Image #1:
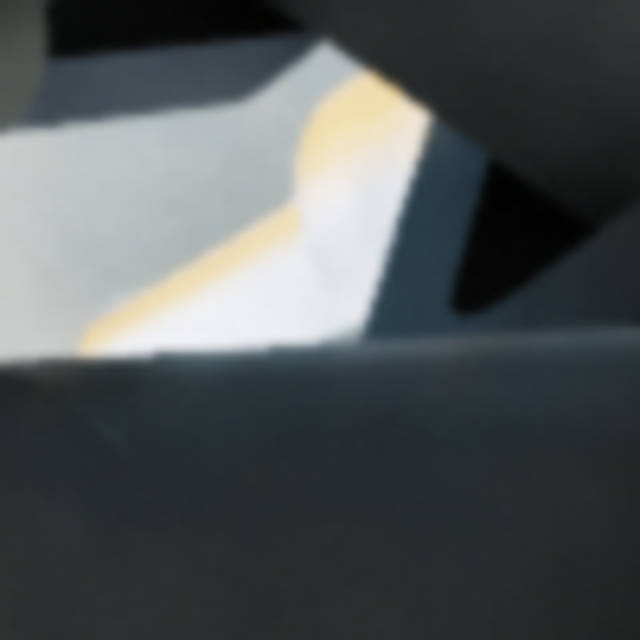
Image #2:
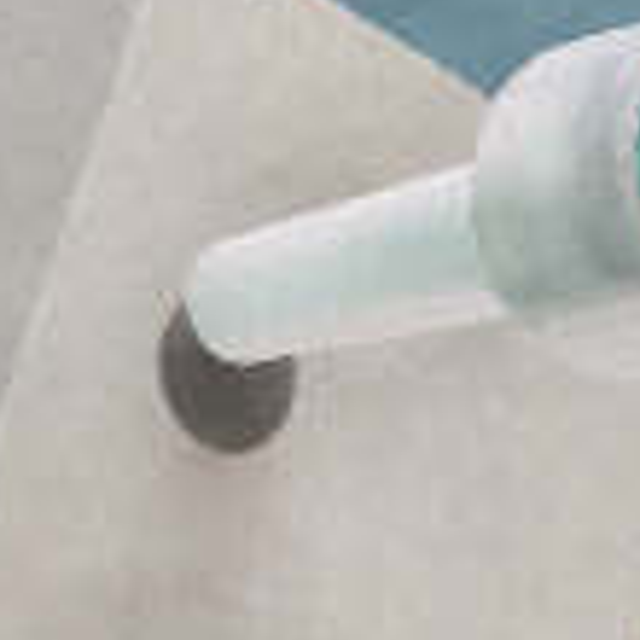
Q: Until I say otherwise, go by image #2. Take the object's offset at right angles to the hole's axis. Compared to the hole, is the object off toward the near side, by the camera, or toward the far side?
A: Toward the far side, 0.7 mm.
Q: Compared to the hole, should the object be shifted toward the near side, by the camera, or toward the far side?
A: Toward the near side, 0.7 mm.
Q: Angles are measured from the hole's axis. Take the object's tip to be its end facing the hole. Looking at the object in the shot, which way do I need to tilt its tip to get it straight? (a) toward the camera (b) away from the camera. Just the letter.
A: a
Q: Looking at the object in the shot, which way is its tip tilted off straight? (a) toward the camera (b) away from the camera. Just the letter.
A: b
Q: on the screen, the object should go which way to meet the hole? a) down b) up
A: a
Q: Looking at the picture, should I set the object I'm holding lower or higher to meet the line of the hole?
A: lower
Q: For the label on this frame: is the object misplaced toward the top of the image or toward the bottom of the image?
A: Top
